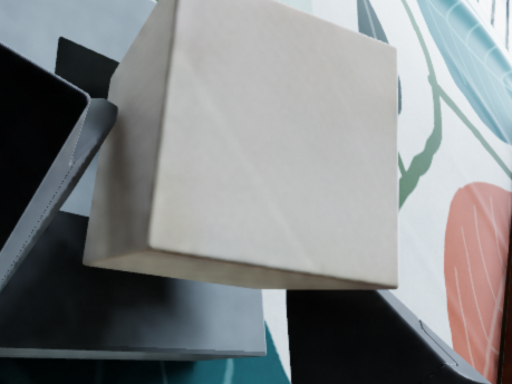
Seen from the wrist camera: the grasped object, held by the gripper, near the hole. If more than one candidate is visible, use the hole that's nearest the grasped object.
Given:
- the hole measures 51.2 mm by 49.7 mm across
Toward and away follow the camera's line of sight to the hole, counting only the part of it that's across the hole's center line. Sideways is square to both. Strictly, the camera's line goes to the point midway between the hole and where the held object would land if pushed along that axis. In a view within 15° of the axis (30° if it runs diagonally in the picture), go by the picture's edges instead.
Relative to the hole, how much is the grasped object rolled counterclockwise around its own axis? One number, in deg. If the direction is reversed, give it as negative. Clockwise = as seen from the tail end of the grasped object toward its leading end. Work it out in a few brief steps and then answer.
Across its leading end, its midline runs from (175, 279) to (194, 99)
Matched to the hole, that would run from (177, 279) to (193, 99)
So it's rolled about 1° clockwise
Final answer: -1
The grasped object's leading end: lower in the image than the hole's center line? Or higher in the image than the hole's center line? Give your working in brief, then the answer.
Leading end at (185, 185), hole at (131, 142)
Gap along the axis ≈ 12.6 mm
Pushed straight in, it lands at (158, 198)
Its miss has a component of 62.5 px down in the image
Scale that way ≈ 3.48 px/mm
Offset = 62.5 / 3.48 = 18.0 mm
Final answer: Lower
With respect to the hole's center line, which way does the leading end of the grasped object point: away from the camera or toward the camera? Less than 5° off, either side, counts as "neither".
Away
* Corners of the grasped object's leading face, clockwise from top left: (110, 77), (269, 119), (258, 289), (80, 268)
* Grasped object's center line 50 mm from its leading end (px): (290, 133)
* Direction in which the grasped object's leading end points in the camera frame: [-0.39, 0.19, 0.90]
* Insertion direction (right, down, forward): [-0.63, 0.31, 0.71]
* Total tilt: 19°
